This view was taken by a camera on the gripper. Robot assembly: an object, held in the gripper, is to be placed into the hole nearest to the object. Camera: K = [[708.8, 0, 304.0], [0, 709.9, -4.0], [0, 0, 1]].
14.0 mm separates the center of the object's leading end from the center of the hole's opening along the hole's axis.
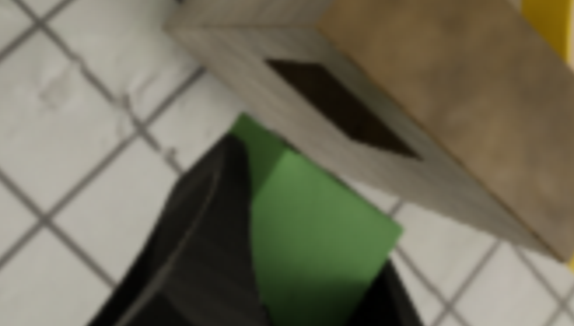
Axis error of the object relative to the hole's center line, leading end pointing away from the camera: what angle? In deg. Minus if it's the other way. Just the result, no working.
-9
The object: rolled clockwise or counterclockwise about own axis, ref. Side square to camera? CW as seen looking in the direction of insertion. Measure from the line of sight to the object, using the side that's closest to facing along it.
Clockwise
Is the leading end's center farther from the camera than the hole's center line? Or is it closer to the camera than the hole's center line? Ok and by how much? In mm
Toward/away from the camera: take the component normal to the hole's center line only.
Can't tell exactly from this view: probably between 10.0 mm closer and 6.0 mm farther. A closer look or another angle would help.
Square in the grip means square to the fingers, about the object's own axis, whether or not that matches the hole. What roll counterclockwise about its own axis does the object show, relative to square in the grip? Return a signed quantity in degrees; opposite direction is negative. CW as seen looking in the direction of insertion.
1
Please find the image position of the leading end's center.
(318, 165)
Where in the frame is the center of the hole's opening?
(337, 106)
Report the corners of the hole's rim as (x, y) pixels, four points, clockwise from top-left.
(259, 57), (320, 63), (427, 163), (350, 140)
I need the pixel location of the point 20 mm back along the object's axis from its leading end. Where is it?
(267, 241)
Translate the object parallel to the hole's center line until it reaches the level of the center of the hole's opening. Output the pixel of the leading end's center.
(353, 116)
